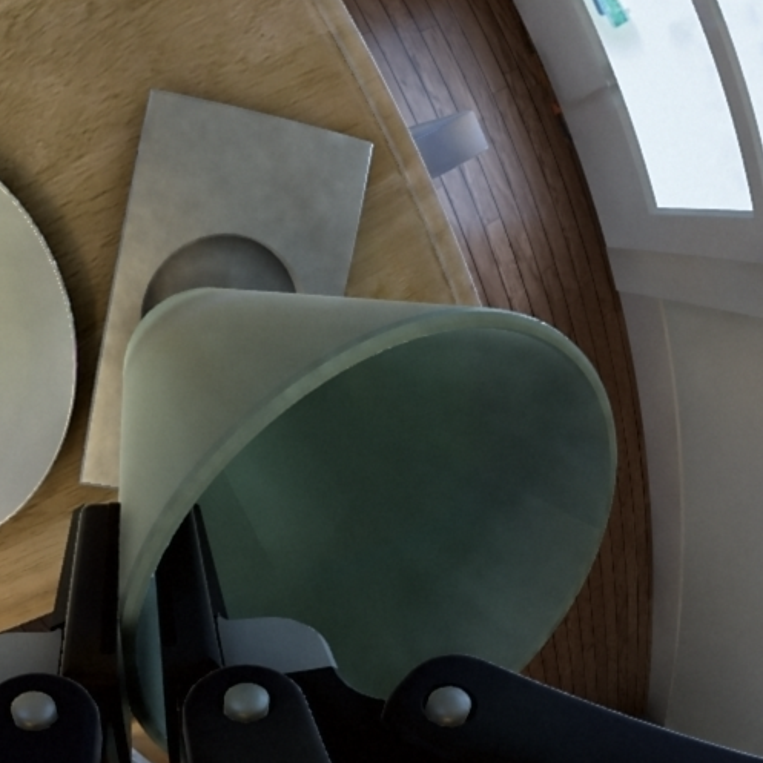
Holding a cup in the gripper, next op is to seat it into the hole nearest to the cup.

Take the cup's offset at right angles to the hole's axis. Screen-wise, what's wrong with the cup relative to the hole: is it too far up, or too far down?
It's too far down on the screen.

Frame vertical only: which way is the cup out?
Toward the bottom

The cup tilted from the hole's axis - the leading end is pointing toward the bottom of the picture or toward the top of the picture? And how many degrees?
up, 2°

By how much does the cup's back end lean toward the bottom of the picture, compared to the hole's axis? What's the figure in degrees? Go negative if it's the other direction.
+2

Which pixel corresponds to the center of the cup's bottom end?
x=204, y=367

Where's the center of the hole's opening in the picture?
x=226, y=319

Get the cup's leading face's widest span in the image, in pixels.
162 px

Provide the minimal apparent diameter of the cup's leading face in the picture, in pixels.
149 px

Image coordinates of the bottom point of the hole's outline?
x=224, y=400

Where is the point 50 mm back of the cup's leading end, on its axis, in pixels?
x=252, y=421

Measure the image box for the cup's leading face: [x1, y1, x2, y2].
[123, 287, 279, 442]

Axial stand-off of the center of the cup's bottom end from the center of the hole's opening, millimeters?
Hard to tell when looking along the axis: probably 0 to 9 mm. A side view would settle it.

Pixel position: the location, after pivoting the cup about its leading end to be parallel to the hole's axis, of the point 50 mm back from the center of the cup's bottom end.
x=233, y=416
